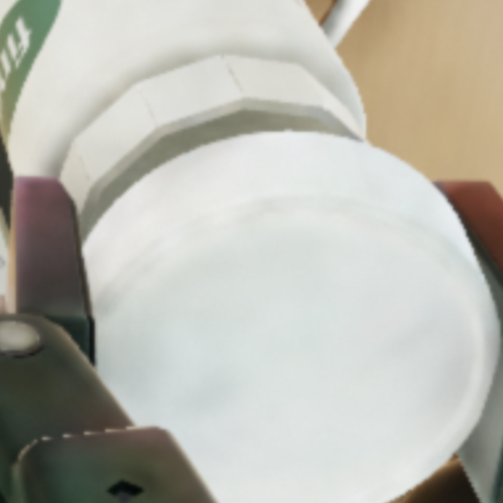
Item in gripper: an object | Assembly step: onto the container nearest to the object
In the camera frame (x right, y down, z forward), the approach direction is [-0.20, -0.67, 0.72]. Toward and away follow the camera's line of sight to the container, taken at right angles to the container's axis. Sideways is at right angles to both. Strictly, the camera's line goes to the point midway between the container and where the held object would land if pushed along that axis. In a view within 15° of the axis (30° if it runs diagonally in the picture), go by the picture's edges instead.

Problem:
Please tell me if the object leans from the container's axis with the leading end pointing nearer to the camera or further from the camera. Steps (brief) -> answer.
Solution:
If it were straight, the object would be seen about 48° from end-on
It's seen about 36° from end-on
Its back end leans 48 - 36 = 12° nearer to the camera, so its leading end points further from the camera
Answer: Further

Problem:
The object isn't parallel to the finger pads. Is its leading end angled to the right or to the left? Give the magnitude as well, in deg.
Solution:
0°

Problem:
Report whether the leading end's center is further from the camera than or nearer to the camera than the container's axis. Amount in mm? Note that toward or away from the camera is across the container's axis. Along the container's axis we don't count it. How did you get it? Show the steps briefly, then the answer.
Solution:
Leading end at (268, 307), container at (226, 233)
Gap along the axis ≈ 13.1 mm
Pushed straight on, it lands at (228, 227)
Its miss has a component of 4.4 px nearer to the camera
Scale that way ≈ 6.52 px/mm
Offset = 4.4 / 6.52 = 0.7 mm
Answer: Nearer, 0.7 mm
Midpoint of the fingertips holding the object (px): (238, 249)
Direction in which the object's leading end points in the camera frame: [0.01, -0.58, 0.81]
